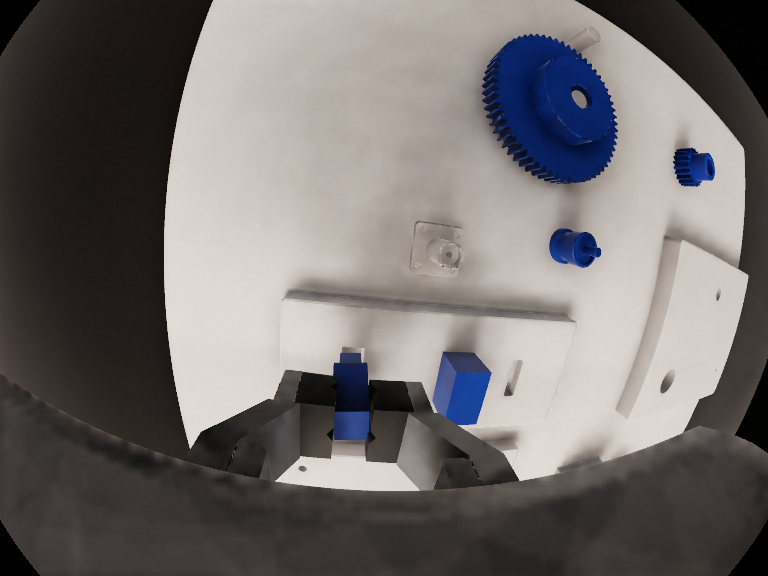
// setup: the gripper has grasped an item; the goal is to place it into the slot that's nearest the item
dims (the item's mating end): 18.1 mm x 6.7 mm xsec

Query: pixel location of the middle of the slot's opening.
x=350, y=372

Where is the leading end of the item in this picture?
x=350, y=377

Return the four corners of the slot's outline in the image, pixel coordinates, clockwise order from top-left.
x=342, y=346, x=364, y=348, x=359, y=396, x=338, y=394

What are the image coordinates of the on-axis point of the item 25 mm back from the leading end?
x=351, y=424

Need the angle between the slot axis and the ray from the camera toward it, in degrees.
29°

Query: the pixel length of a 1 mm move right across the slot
2.9

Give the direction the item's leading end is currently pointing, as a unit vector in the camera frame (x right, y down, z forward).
[-0.10, -0.23, 0.97]

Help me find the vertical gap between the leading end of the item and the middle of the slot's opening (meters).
0.0063 m

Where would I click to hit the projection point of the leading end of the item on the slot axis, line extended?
x=351, y=381

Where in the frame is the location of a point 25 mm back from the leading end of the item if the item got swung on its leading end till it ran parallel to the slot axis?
x=352, y=424

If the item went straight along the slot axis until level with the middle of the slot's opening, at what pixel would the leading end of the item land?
x=350, y=368

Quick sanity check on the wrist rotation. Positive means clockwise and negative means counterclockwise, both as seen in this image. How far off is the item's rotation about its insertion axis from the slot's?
-5°

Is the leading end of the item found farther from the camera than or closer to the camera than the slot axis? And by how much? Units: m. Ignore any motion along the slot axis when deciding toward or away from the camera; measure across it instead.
Closer, 0.0016 m

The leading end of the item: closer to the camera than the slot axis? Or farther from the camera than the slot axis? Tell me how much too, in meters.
Closer, 0.0016 m

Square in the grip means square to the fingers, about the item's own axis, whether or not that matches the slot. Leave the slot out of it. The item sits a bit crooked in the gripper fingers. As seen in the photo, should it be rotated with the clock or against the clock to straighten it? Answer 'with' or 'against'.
with

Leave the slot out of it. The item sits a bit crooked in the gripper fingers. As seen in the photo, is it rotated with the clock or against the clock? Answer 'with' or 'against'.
against
